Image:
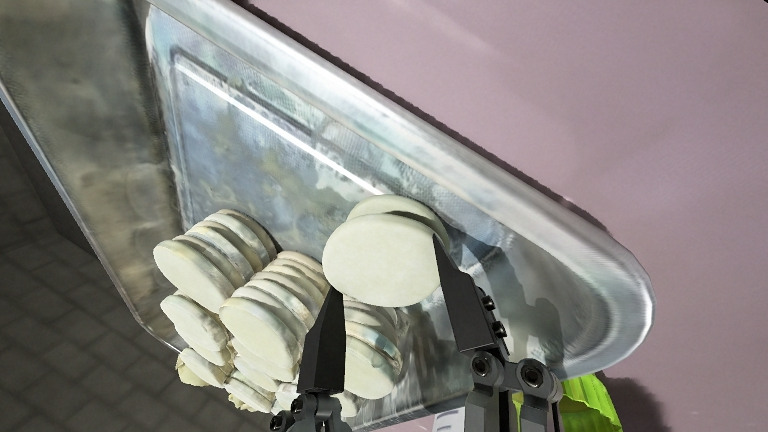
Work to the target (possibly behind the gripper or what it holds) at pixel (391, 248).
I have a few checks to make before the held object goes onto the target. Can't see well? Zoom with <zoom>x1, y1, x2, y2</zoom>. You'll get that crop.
<zoom>290, 160, 500, 370</zoom>
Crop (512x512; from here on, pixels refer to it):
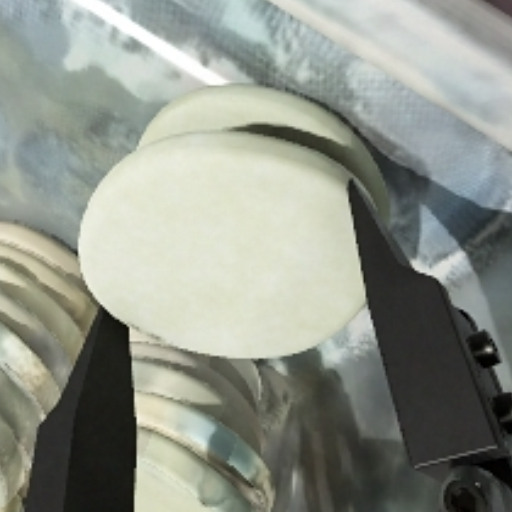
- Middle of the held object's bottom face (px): (230, 245)
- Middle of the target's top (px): (247, 215)
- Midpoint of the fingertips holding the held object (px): (222, 232)
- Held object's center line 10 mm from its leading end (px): (228, 274)
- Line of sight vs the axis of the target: 43°
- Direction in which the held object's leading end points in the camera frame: [0.06, -0.55, 0.83]
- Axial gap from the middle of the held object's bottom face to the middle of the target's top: 14.8 mm
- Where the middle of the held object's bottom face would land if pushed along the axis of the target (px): (248, 210)
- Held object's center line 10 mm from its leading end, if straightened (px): (216, 272)

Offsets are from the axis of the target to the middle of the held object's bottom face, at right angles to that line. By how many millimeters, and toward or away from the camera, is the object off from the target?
1.9 mm toward the camera.

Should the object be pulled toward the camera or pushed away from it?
pushed

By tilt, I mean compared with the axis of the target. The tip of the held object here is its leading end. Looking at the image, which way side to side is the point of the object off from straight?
Left

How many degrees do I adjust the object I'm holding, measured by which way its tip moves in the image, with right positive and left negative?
15°
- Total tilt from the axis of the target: 16°
